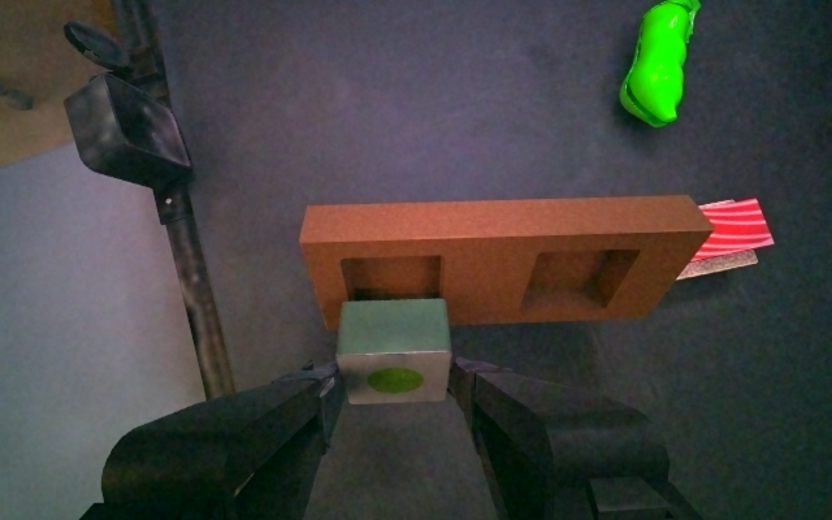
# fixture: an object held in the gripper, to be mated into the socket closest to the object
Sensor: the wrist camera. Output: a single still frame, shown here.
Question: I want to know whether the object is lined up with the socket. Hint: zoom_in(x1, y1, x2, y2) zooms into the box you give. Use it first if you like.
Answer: zoom_in(310, 210, 500, 400)
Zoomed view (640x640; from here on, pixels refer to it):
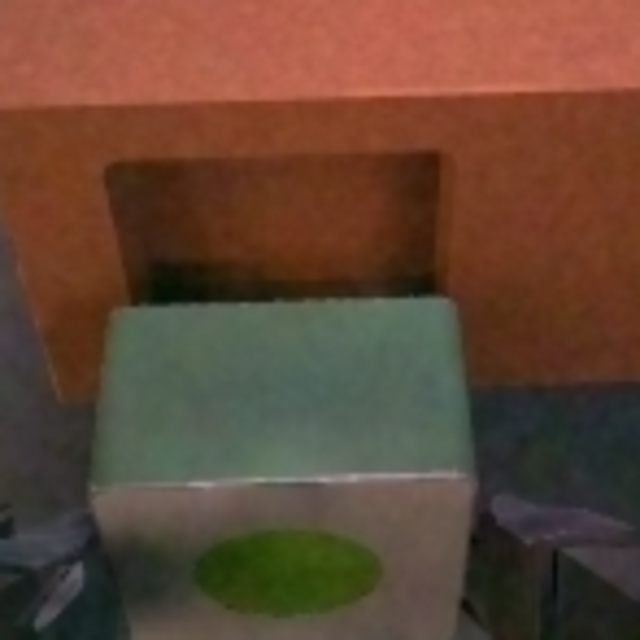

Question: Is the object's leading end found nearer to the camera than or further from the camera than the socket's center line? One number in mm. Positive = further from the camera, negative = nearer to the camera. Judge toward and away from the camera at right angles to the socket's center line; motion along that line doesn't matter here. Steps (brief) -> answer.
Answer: Leading end at (289, 398), socket at (286, 267)
Gap along the axis ≈ 13.0 mm
Pushed straight in, it lands at (288, 306)
Its miss has a component of 38.7 px further from the camera
Scale that way ≈ 5.1 px/mm
Offset = 38.7 / 5.1 = 7.6 mm
So: 7.6

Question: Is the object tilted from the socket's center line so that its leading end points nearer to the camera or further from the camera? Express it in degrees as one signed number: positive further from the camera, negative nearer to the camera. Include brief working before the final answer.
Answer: If it were straight, the object would be seen about 57° from end-on
It's seen about 57° from end-on
Its tail end leans 57 - 57 = 0°
So: 0

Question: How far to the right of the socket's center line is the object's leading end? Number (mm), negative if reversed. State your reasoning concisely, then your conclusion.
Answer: Leading end at (289, 398), socket at (286, 267)
Gap along the axis ≈ 13.0 mm
Pushed straight in, it lands at (288, 306)
Its miss has a component of 1.4 px to the right
Scale that way ≈ 8.33 px/mm
Offset = 1.4 / 8.33 = 0.2 mm
So: 0.2
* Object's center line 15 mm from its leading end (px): (289, 517)
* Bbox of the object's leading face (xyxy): [104, 293, 458, 485]
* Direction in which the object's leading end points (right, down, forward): [-0.04, -0.73, 0.68]
